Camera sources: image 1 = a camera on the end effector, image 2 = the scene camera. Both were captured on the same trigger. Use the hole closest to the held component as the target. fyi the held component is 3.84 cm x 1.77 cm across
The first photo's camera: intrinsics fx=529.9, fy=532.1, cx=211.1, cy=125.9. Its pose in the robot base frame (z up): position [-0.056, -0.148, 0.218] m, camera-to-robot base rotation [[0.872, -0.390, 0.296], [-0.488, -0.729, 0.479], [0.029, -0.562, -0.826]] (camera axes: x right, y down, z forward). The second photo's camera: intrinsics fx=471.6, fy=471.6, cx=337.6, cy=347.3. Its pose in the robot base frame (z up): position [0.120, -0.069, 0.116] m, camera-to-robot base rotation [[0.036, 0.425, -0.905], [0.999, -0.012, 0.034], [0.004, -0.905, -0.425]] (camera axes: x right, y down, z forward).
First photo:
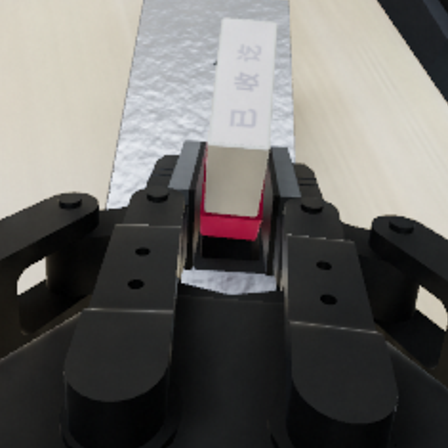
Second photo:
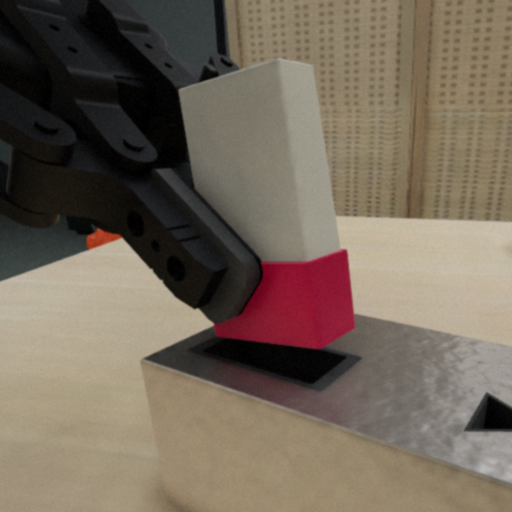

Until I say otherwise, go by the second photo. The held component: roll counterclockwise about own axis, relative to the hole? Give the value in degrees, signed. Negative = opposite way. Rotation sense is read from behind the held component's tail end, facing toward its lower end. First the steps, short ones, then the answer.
Across its lower end, its midline runs from [236, 327] to [339, 338]
Matched to the hole, that would run from [234, 328] to [341, 337]
So it's rolled about 3° clockwise
Answer: -3

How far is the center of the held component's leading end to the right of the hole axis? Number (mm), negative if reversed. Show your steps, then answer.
Lower end at [283, 332], hole at [273, 353]
Gap along the axis ≈ 7.7 mm
Pushed straight in, it lands at [285, 356]
Its miss has a component of 11.4 px right
Scale that way ≈ 3.4 px/mm
Offset = 11.4 / 3.4 = 3.4 mm
Answer: +3.4

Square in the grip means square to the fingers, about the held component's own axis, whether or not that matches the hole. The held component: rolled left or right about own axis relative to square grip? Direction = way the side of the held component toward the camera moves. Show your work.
Across its lower end, its midline runs from [236, 327] to [339, 338]
Square in the fingers, that would run from [235, 328] to [340, 337]
So it's rolled about 2° left
Answer: left

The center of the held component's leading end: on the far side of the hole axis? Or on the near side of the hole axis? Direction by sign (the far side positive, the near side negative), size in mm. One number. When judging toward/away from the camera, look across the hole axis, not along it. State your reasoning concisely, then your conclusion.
The second photo: lower end at [283, 332], hole at [273, 353]
The first photo: lower end at [233, 180], hole at [231, 202]
Let g be the gap along the axis, d the offset away from the second photo's camera, and s the offset to the right in the second photo
s ≈ 3.3 mm
In the second photo it looks 5.9 mm out along the axis: 0.9 g + 0.43 d - 0.01 s = 5.9
In the first photo it looks 7.1 mm out along the axis: 0.44 g - 0.61 d + 0.65 s = 7.1
Solving: g = 7.8 mm, d = -2.5 mm
Answer: -2.5

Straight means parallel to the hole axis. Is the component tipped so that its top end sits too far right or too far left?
left

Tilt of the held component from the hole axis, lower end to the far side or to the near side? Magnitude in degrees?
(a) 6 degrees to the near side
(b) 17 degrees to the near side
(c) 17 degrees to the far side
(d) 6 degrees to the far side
a

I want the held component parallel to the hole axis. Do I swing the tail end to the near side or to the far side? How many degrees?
near side, 6 degrees
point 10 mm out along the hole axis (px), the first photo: [233, 188]
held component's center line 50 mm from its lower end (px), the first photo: [240, 110]
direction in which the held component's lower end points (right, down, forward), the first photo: [0.00, 0.44, 0.90]
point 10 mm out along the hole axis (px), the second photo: [271, 322]
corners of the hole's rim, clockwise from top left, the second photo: [201, 351], [243, 329], [347, 356], [312, 384]
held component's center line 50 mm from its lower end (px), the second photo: [253, 144]
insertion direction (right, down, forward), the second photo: [0.00, 0.91, 0.42]
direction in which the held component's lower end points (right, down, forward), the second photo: [0.11, 0.93, 0.34]
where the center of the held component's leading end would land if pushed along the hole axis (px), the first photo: [231, 191]
